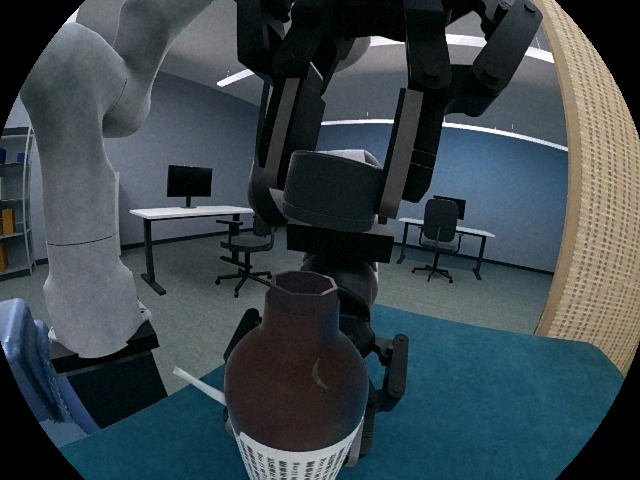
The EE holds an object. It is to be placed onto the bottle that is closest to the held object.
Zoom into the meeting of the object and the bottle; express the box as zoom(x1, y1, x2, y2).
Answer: zoom(220, 130, 420, 330)
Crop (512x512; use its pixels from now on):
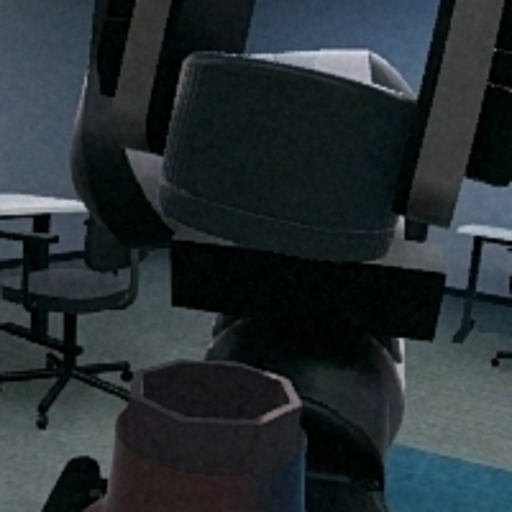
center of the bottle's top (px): [213, 387]
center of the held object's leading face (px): [273, 224]
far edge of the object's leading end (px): [272, 203]
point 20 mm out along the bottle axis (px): [224, 242]
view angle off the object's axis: 78°
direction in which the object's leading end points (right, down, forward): [-0.20, 0.93, 0.30]
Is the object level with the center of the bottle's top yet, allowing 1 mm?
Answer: no
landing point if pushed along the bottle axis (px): [256, 397]
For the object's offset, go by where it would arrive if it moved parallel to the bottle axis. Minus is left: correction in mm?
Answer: -6 mm
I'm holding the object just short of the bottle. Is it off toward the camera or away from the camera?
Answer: It's off toward the camera.
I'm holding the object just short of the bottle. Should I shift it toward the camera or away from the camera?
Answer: I should shift it away from the camera.
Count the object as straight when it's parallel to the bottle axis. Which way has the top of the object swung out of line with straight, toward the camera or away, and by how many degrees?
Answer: Toward the camera, 7°
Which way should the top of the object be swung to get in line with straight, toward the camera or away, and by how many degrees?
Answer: Away from the camera, 7°
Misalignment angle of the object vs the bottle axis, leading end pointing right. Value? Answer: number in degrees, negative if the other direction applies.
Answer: -7
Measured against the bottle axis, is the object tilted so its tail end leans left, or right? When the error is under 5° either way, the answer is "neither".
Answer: right
